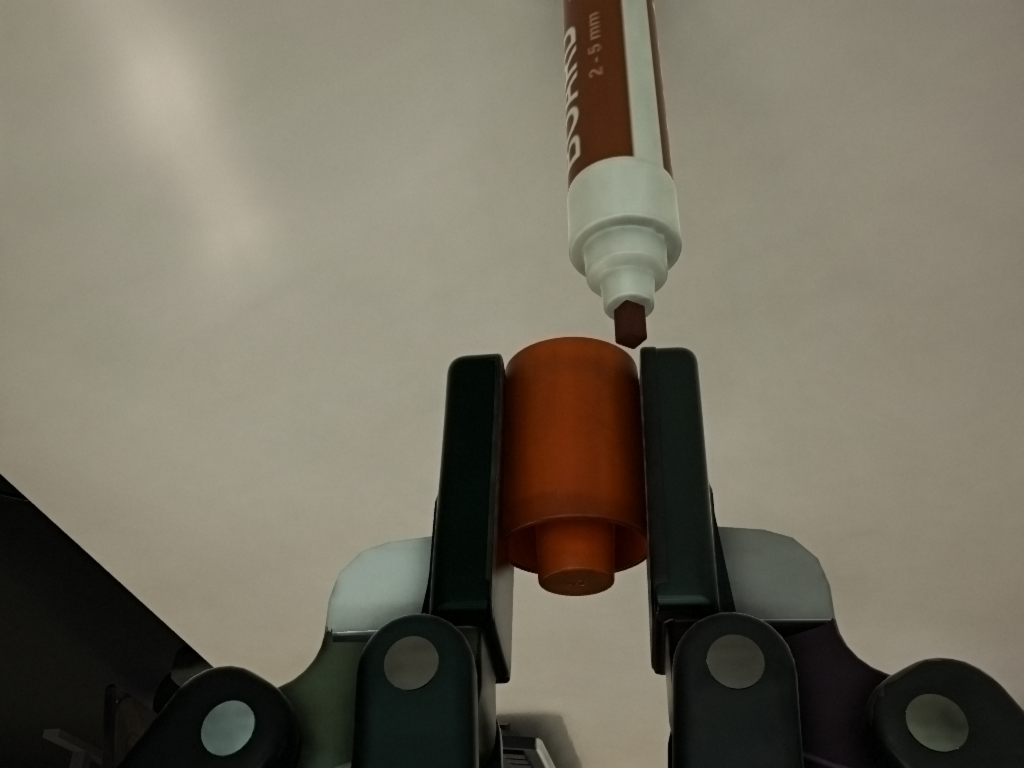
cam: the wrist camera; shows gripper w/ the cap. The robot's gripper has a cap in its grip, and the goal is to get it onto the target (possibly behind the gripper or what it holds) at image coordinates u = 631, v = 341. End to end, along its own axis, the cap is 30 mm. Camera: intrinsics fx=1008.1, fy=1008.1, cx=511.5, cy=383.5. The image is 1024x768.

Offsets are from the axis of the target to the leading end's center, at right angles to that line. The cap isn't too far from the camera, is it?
No, it isn't.

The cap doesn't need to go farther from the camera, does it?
Yes, it does.

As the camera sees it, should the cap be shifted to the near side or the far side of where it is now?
the far side

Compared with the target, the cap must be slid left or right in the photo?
Right

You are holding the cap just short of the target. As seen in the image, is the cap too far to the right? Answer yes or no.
No

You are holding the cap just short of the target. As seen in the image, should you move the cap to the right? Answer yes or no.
Yes
